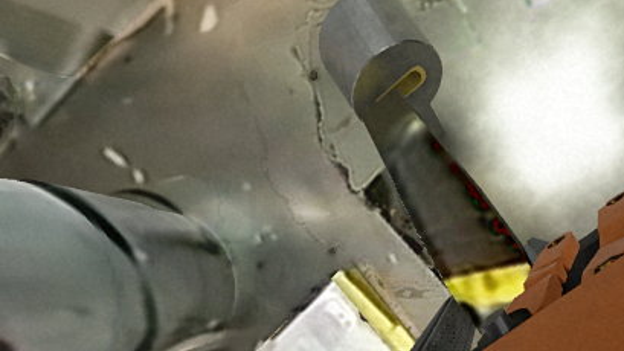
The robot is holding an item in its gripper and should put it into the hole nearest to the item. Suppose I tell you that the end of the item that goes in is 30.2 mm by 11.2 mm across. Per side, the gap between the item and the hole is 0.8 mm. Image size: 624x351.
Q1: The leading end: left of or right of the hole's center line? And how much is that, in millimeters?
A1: 14 mm left

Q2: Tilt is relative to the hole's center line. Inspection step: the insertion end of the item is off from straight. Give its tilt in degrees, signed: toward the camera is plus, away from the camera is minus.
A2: -6°

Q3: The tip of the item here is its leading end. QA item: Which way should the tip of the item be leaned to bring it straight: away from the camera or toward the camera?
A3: The tip should be leaned 6° toward the camera.

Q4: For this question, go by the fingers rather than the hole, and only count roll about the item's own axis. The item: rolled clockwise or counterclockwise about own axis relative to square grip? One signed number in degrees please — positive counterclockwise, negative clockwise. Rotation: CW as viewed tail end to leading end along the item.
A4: 0

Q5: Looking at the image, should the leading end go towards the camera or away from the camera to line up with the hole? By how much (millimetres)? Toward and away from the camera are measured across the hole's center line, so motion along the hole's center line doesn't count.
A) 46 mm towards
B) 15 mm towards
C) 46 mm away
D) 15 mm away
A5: D

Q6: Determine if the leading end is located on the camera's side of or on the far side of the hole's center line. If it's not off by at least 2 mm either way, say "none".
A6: Camera's side

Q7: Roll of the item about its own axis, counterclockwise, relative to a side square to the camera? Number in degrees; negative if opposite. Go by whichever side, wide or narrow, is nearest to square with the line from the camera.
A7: 10

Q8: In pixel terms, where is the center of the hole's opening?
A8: [400, 90]

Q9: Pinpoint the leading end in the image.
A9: [382, 106]

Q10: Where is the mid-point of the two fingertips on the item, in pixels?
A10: [499, 284]

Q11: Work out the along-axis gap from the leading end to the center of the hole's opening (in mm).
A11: 12
